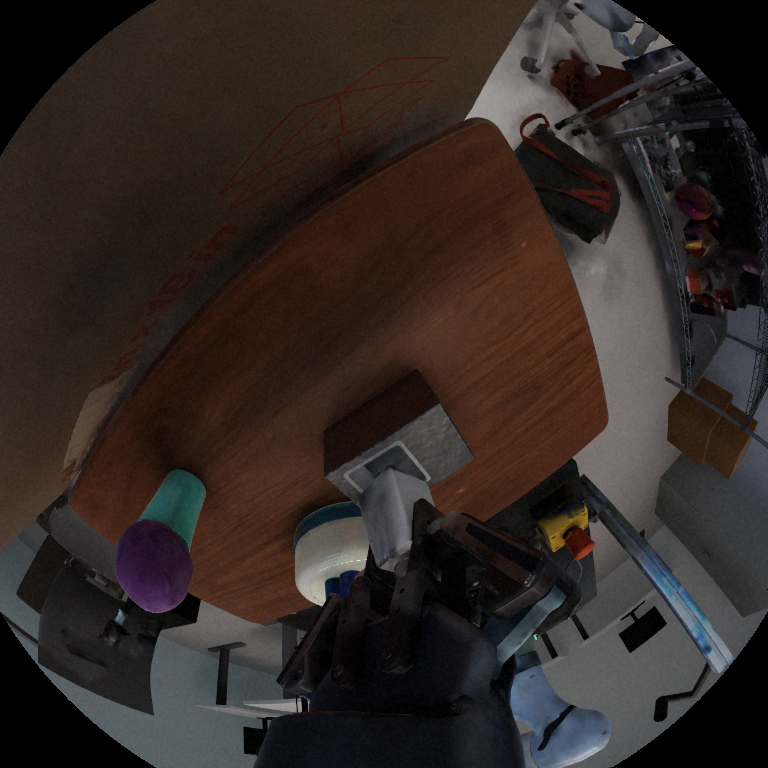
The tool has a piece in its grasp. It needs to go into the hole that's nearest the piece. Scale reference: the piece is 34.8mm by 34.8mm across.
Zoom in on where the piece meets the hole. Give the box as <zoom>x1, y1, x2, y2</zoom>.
<zoom>280, 380, 470, 570</zoom>
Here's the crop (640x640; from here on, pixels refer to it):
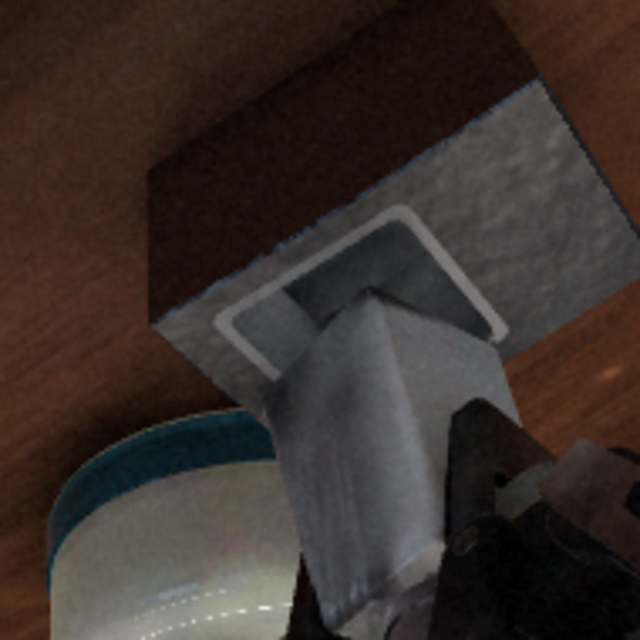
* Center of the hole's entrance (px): (366, 329)
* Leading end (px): (379, 372)
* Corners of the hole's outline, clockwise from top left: (225, 321), (398, 214), (497, 332), (338, 425)
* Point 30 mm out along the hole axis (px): (398, 443)
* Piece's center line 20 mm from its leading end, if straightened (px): (400, 445)
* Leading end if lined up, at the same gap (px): (367, 331)
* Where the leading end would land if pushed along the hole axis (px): (378, 369)

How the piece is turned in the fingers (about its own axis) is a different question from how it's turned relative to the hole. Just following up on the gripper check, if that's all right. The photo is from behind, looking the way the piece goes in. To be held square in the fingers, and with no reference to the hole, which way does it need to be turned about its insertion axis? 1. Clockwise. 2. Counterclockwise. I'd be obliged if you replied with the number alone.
1

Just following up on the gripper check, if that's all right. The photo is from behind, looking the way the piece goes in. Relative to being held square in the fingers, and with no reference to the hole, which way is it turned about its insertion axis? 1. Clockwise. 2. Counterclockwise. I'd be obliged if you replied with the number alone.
2

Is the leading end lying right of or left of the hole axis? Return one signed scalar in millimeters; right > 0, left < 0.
0.2

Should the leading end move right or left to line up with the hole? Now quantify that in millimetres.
0.2 mm left

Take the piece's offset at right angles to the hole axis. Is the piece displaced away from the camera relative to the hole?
Yes

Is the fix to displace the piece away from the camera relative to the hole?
No

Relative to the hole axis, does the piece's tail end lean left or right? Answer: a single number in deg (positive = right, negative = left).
0

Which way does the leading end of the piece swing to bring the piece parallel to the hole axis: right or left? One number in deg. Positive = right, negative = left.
0

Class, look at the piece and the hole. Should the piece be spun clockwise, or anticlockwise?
clockwise
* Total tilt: 1 degree
